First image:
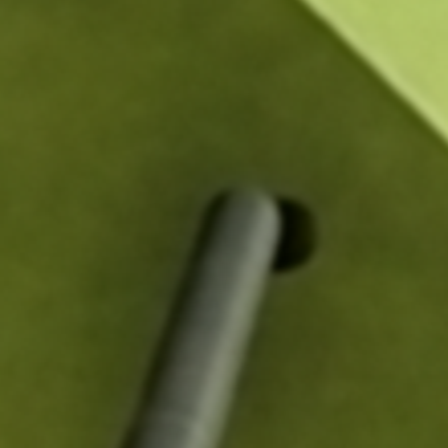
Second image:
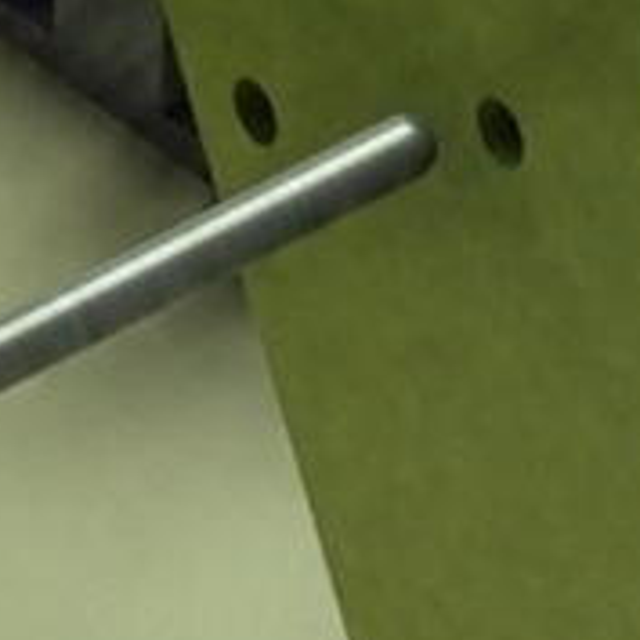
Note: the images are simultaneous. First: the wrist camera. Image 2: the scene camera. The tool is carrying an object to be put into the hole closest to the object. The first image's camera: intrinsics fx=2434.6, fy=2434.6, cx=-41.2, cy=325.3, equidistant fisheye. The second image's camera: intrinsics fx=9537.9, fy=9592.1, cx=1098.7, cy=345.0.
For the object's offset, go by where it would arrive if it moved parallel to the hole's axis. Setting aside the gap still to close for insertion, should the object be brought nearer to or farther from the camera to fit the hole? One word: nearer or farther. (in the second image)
nearer

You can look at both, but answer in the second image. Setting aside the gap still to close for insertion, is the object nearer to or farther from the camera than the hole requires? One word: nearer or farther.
farther

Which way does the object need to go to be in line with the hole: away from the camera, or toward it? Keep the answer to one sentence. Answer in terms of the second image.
It needs to go toward the camera.

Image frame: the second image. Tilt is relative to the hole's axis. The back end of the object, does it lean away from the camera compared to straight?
Yes

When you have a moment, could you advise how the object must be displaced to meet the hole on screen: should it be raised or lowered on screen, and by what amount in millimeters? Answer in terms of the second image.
Lowered, 2 mm

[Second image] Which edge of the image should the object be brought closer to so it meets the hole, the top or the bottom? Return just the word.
bottom

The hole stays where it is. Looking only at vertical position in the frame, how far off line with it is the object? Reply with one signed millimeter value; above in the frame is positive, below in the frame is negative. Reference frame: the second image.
+2 mm

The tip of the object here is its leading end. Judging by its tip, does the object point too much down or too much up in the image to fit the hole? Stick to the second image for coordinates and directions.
up
